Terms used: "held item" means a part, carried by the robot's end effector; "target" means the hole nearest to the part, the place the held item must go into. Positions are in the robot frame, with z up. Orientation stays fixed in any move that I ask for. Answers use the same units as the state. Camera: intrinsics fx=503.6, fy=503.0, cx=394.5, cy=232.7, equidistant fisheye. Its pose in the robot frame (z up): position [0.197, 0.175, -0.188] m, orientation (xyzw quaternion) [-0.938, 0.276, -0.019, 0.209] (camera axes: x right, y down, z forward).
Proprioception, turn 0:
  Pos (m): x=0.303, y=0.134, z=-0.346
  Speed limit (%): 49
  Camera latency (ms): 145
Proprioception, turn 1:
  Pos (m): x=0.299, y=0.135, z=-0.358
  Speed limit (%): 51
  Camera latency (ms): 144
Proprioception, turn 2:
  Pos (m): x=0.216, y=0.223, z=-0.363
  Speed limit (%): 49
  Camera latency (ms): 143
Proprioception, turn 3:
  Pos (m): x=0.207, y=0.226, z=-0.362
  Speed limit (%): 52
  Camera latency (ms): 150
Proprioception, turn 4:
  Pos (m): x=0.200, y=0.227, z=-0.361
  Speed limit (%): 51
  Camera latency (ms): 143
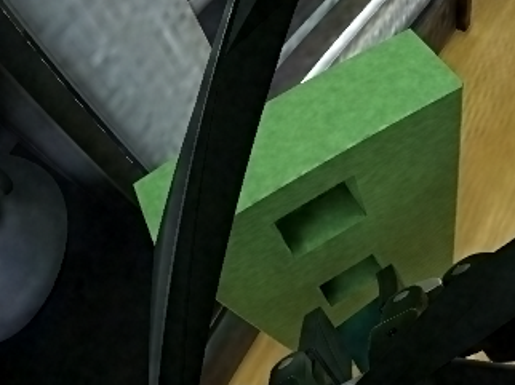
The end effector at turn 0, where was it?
x=0.303, y=0.134, z=-0.346
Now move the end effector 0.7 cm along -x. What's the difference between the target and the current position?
x=-0.007, y=0.000, z=0.000
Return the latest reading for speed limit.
51%
